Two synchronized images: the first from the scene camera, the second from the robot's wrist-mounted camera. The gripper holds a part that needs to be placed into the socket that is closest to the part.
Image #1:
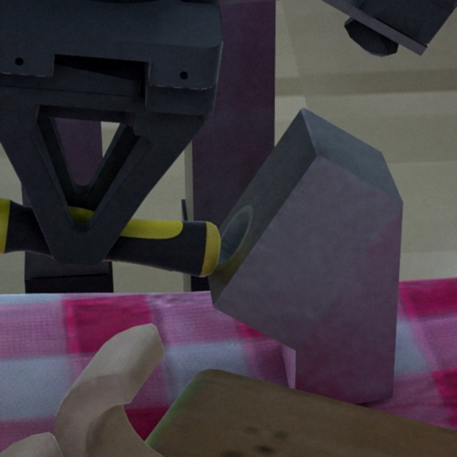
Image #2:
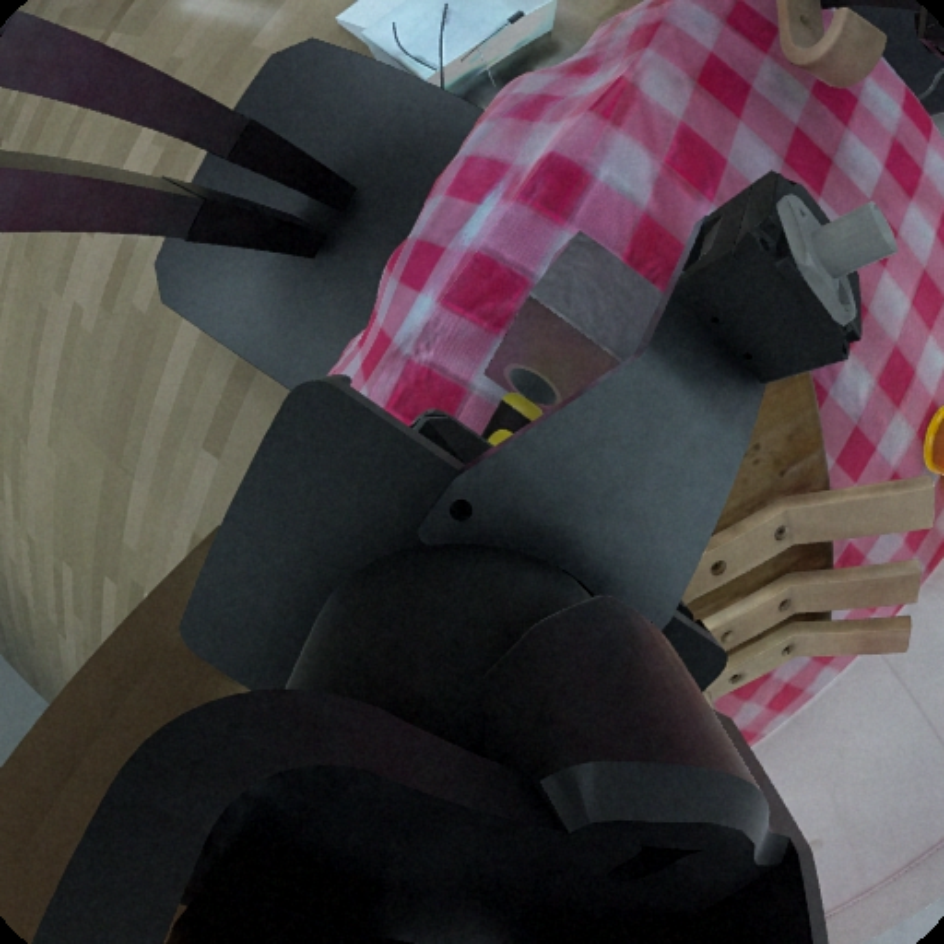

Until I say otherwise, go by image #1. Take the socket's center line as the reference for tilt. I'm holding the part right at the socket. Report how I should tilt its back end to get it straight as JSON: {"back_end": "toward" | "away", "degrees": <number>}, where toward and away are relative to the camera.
{"back_end": "toward", "degrees": 9}

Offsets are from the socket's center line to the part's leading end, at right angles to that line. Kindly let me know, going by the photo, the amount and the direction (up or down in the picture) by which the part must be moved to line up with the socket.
Up, 6.3 mm

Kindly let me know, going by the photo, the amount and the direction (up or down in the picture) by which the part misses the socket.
Down, 6.3 mm

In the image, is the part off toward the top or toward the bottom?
Bottom

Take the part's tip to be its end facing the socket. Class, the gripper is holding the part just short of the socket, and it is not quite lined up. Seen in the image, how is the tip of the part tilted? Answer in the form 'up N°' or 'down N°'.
up 21°

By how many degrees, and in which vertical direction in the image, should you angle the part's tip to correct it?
21° down
